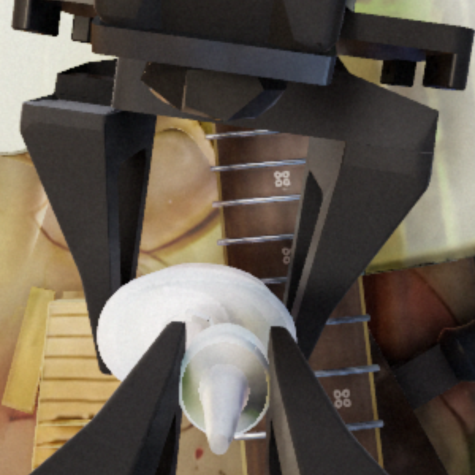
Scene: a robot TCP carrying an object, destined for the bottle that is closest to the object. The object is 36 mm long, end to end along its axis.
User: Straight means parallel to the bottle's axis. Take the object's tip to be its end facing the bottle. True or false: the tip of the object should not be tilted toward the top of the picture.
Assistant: True

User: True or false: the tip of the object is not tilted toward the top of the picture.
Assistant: False

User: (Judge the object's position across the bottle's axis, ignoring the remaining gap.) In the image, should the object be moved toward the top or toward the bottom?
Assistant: Top

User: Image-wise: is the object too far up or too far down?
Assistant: Too far down

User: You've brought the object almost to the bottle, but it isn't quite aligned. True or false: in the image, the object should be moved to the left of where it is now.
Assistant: True

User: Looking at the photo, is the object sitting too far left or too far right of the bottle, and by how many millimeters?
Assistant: Too far right, 8 mm

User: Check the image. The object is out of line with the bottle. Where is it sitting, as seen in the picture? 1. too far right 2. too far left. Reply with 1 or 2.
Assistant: 1
